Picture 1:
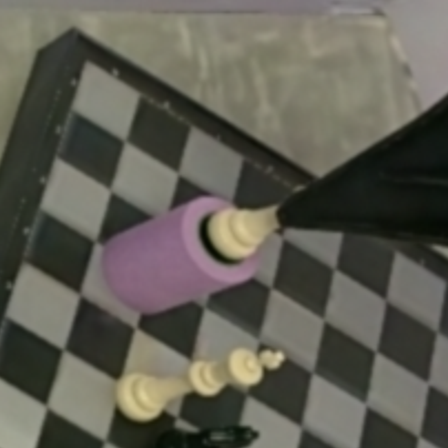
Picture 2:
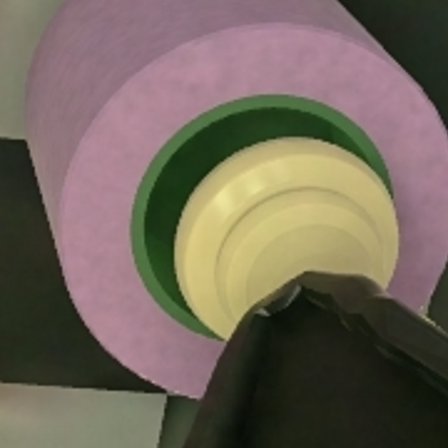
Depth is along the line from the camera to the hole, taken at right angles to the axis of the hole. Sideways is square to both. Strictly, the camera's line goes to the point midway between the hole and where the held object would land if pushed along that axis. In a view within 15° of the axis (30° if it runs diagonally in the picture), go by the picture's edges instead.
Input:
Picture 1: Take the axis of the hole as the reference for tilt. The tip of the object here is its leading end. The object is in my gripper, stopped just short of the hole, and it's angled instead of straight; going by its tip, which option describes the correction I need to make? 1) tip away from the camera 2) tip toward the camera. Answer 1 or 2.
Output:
1

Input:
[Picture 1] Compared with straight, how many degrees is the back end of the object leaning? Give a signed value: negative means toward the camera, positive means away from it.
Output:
+3°

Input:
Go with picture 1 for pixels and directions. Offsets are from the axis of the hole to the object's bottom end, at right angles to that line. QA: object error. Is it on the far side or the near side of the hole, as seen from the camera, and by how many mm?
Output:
Far side, 2.4 mm

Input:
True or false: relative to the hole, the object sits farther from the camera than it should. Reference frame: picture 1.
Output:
True
